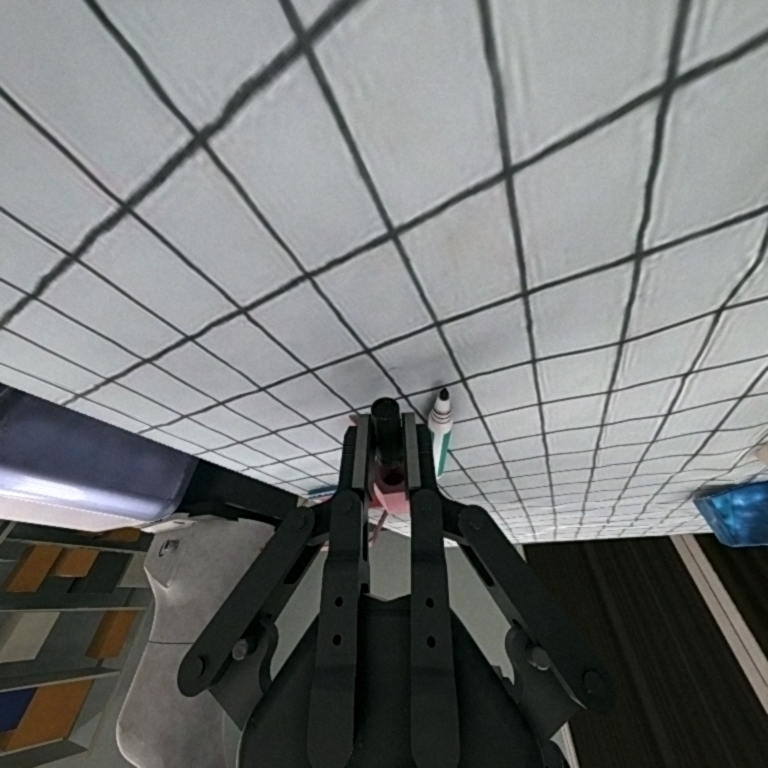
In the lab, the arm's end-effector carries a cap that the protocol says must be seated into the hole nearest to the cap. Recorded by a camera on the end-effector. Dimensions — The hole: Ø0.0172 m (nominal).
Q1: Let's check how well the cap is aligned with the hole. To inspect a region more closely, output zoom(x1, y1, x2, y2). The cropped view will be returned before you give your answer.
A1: zoom(330, 380, 450, 500)
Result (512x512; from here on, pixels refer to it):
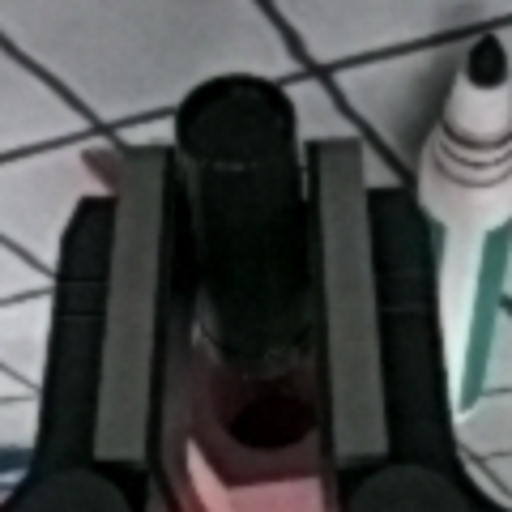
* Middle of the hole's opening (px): (268, 390)
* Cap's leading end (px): (259, 326)
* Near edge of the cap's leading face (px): (269, 380)
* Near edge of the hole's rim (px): (279, 449)
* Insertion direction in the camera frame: [0.09, 0.61, 0.79]
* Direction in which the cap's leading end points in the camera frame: [0.08, 0.71, 0.70]
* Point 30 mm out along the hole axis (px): (252, 303)
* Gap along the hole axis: 17 mm
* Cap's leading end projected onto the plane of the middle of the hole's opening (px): (267, 371)
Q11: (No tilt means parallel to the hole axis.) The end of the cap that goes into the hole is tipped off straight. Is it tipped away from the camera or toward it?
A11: toward
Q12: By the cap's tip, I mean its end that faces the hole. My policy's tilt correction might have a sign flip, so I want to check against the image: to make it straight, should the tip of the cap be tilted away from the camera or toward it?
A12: The tip should be tilted away from the camera.
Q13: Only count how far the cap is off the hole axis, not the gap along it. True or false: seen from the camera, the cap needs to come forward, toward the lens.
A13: True
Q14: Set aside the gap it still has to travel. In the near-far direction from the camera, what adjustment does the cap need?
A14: Move it nearer the camera.
